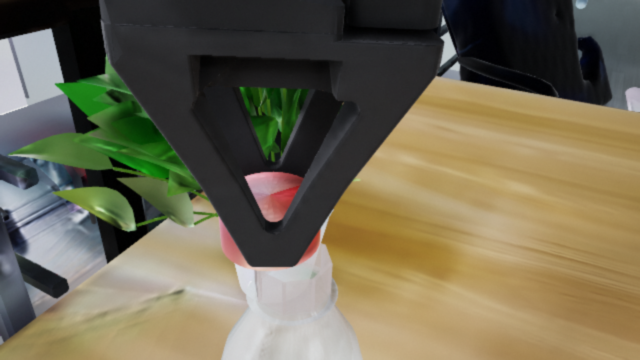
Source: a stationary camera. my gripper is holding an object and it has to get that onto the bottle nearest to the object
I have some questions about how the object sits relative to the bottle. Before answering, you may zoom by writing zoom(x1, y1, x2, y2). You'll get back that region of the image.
zoom(180, 140, 360, 320)
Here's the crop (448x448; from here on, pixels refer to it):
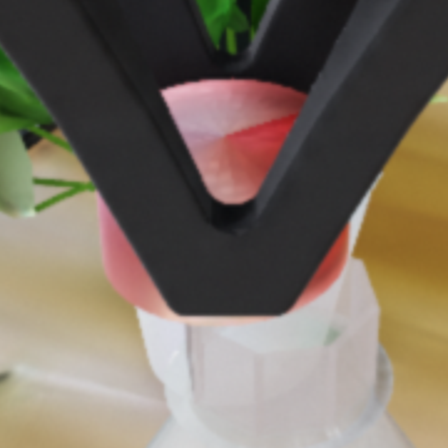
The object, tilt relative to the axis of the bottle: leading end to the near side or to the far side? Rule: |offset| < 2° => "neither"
neither
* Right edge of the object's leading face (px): (349, 244)
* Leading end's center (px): (227, 246)
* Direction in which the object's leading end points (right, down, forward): [-0.03, 0.86, 0.51]
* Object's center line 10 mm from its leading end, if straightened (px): (226, 183)
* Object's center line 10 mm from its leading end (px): (225, 183)
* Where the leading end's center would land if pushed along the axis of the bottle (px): (227, 294)
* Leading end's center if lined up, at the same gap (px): (280, 245)
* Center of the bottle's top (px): (280, 293)
